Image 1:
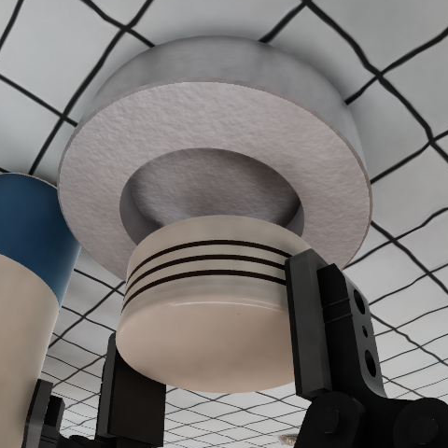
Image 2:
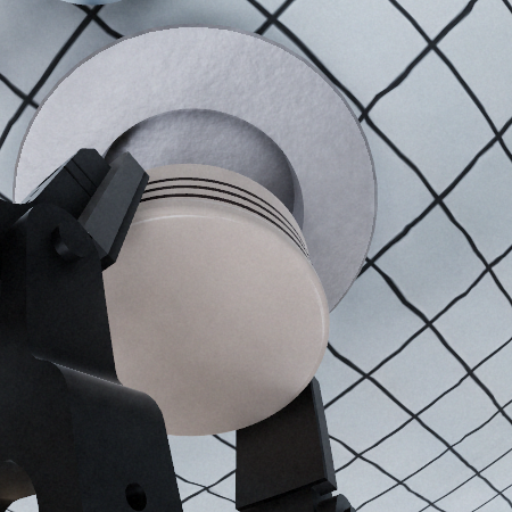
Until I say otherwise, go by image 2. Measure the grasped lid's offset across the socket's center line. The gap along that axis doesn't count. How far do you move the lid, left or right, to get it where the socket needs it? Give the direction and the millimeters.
1 mm right
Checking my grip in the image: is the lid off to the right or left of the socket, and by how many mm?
Left, 1 mm
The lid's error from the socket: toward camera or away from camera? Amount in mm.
Away from camera, 7 mm.
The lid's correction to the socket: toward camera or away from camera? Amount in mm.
Toward camera, 7 mm.
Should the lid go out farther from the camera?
No
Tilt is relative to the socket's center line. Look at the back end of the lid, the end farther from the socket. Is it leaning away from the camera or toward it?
Away
